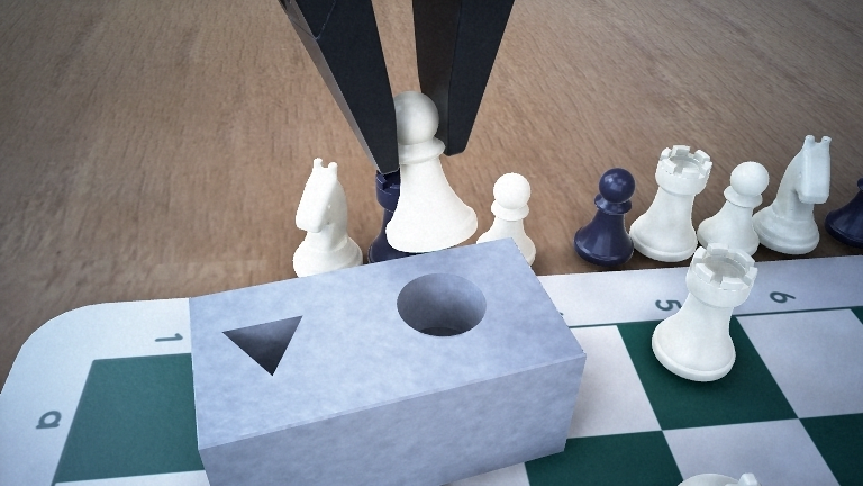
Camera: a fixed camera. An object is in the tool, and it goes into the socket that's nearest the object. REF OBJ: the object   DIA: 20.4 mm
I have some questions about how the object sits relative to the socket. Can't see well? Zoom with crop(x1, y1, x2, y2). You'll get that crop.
crop(300, 40, 630, 370)
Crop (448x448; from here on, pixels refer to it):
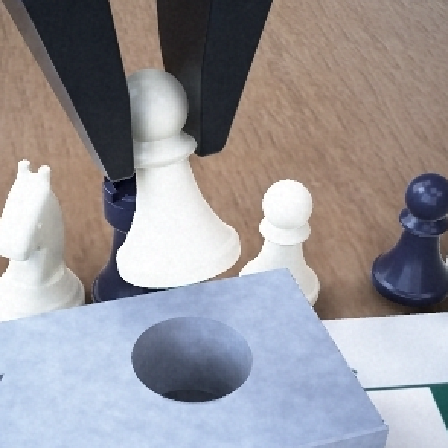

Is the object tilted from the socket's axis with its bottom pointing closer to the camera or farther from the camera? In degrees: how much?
Closer, 16°

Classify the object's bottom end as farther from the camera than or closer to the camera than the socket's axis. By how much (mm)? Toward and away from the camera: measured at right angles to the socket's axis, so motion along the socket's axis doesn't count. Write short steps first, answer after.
Bottom at (180, 264), socket at (192, 357)
Gap along the axis ≈ 18.7 mm
Pushed straight in, it lands at (178, 345)
Its miss has a component of 10.8 px farther from the camera
Scale that way ≈ 3.97 px/mm
Offset = 10.8 / 3.97 = 2.7 mm
=> Farther, 2.7 mm

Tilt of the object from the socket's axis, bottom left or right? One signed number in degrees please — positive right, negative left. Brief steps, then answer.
Bottom at (180, 264)
30 mm back along its center line: (146, 86)
If it were straight, that would be at (185, 103)
The difference has a component of 40.2 px left
At about 6.7 px/mm, that's 40.2 / 6.7 = 6.0 mm
Its top leans asin(6.0 / 30) = 12° that way, so its bottom points right
=> 12

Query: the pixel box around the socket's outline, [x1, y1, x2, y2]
[131, 316, 252, 402]

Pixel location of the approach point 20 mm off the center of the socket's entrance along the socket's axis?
(195, 269)

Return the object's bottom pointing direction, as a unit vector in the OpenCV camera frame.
[0.17, 0.90, 0.40]

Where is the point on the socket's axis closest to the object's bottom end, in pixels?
(195, 275)
